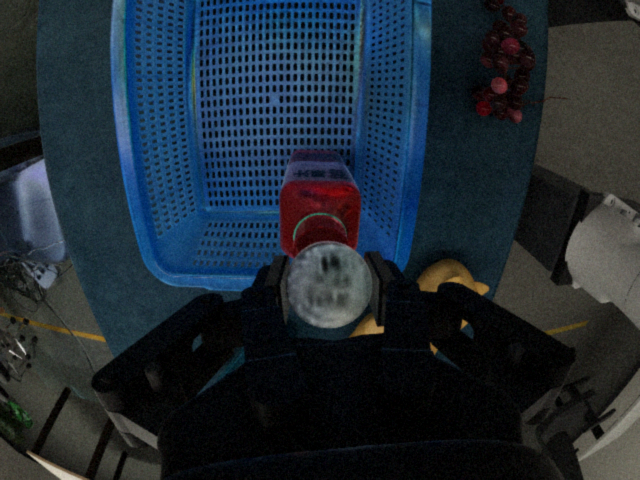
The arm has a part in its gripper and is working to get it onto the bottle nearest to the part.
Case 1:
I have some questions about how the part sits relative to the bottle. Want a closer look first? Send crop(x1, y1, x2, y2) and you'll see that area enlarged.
crop(250, 180, 420, 350)
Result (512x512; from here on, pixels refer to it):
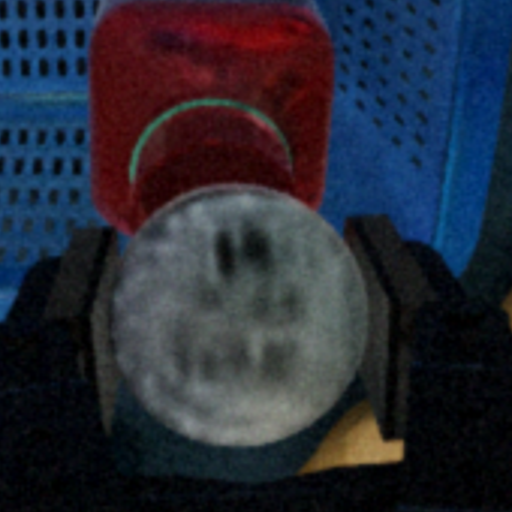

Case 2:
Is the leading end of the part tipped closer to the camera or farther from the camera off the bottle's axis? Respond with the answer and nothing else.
farther

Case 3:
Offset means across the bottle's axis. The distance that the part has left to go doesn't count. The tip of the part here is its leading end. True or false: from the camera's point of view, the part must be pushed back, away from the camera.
True

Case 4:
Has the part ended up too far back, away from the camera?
No
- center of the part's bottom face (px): (234,304)
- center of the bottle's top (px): (214,218)
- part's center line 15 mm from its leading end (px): (238,320)
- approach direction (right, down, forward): [-0.03, -0.45, 0.89]
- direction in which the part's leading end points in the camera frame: [-0.01, -0.02, 1.00]
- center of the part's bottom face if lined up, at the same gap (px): (222,316)
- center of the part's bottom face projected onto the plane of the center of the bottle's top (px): (225,207)
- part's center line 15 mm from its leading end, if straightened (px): (239,361)
